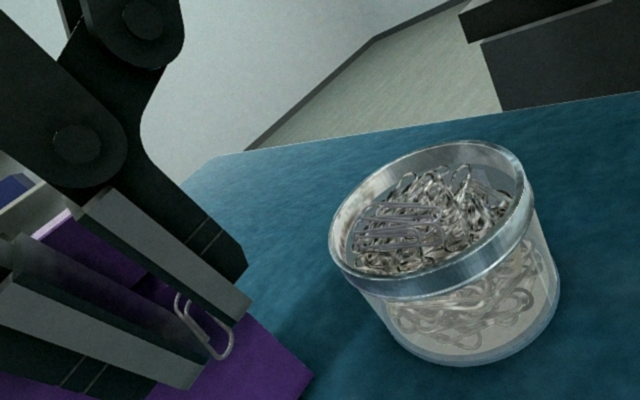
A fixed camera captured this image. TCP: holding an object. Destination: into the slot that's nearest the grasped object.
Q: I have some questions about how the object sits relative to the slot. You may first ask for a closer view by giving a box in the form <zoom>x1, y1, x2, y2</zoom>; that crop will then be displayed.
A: <zoom>90, 210, 250, 370</zoom>
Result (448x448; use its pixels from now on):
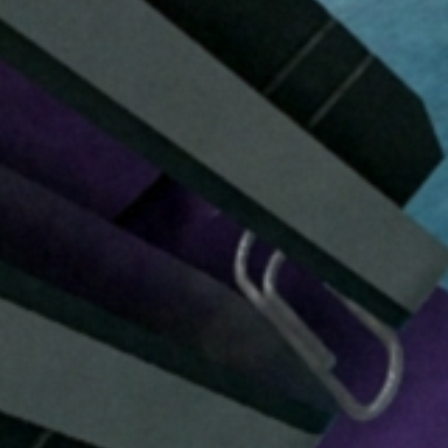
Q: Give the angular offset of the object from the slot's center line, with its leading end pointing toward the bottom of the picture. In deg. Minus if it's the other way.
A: -8
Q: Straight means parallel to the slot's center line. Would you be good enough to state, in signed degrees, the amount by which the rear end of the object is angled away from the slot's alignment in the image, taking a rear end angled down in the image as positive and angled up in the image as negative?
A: +8°
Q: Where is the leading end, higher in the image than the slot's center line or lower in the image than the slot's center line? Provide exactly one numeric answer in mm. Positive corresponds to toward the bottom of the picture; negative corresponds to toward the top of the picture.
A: 3
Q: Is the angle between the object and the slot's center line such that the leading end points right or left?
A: Left
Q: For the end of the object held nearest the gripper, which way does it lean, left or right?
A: right
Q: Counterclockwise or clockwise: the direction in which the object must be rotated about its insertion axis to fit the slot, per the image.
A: clockwise
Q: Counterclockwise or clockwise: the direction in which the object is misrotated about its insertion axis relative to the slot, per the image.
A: counterclockwise
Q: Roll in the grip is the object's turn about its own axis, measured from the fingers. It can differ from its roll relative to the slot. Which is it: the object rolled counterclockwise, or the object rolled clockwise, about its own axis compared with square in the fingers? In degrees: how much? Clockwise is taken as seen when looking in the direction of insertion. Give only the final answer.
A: 15 deg counterclockwise
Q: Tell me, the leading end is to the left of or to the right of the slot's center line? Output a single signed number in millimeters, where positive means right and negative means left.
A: 6
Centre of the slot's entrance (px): (171, 212)
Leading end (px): (247, 234)
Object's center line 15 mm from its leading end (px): (314, 304)
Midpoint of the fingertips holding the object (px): (259, 279)
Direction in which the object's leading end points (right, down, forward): [-0.68, -0.19, 0.71]
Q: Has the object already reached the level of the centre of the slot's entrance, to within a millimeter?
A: Yes
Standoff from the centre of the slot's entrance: 1 mm
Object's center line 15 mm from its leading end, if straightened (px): (291, 286)
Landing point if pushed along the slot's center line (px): (245, 231)
